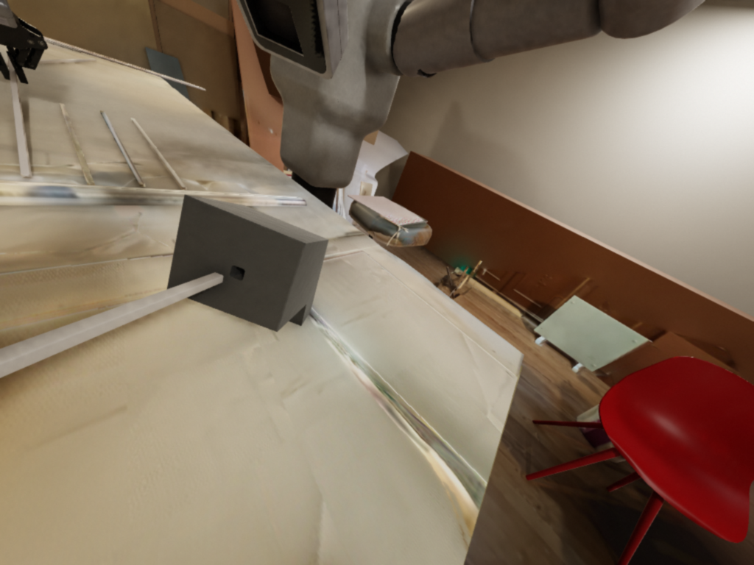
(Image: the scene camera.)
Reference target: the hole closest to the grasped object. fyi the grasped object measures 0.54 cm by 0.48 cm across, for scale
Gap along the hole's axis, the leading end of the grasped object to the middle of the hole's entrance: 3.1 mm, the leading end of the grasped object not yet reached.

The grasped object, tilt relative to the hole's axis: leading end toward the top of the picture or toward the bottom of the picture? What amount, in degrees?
up, 4.4°
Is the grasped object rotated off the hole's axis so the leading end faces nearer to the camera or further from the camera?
nearer
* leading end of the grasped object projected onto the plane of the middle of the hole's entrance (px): [222, 276]
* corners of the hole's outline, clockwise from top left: [232, 264], [245, 269], [242, 281], [229, 276]
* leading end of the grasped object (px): [218, 277]
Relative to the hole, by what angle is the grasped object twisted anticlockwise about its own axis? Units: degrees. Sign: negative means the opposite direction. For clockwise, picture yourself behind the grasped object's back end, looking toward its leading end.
0.1
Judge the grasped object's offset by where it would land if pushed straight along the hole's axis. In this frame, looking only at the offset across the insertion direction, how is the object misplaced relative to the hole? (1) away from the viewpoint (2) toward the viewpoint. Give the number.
1
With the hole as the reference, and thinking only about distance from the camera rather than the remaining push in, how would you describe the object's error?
Further from the camera than the target
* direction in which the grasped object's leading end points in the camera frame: [0.05, -0.31, 0.95]
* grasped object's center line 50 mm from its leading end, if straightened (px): [109, 308]
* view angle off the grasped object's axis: 41.5°
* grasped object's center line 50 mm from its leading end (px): [110, 319]
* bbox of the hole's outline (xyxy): [229, 264, 245, 281]
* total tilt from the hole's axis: 5.1°
